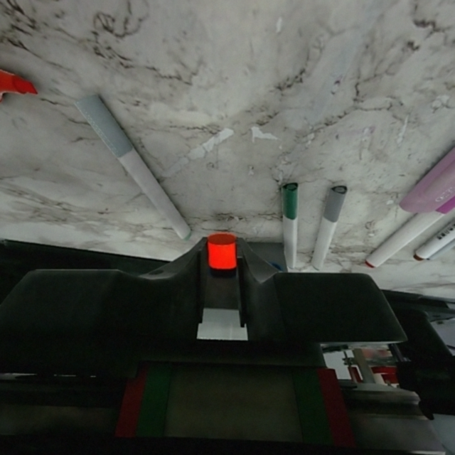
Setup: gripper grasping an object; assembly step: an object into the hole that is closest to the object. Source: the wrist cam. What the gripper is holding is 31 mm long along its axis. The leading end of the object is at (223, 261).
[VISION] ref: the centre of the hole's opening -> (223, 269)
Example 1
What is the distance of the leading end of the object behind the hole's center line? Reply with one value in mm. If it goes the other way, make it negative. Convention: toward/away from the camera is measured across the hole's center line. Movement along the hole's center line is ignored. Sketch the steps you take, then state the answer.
Leading end at (223, 261), hole at (223, 269)
Gap along the axis ≈ 8.7 mm
Pushed straight in, it lands at (223, 266)
Its miss has a component of 3.2 px away from the viewer
Scale that way ≈ 0.9 px/mm
Offset = 3.2 / 0.9 = 3.6 mm
Answer: 3.6
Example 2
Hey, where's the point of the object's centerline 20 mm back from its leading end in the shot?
(222, 247)
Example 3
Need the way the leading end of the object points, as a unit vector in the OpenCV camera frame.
[0.03, 0.76, 0.65]
